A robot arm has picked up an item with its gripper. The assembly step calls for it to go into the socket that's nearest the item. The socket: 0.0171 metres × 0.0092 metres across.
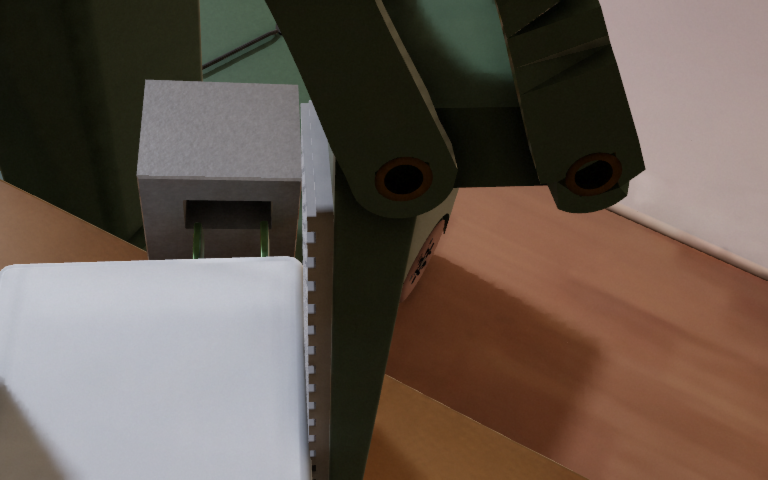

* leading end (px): [232, 230]
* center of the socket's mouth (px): [228, 215]
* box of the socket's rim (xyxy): [182, 200, 273, 229]
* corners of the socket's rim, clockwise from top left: [182, 200], [273, 201], [271, 229], [184, 228]
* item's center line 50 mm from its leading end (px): [227, 476]
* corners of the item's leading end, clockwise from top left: [193, 221], [267, 220], [269, 238], [197, 240]
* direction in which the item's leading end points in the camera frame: [-0.08, -0.82, 0.57]
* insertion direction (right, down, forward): [-0.09, -0.81, 0.58]
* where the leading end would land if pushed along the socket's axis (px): [232, 222]
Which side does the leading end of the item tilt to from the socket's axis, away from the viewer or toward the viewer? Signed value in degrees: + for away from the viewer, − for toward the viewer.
-0.7
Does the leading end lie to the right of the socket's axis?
yes
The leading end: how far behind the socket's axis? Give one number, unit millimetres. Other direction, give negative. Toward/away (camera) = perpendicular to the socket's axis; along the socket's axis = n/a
+2.5
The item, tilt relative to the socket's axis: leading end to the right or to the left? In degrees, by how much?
right, 0.3°
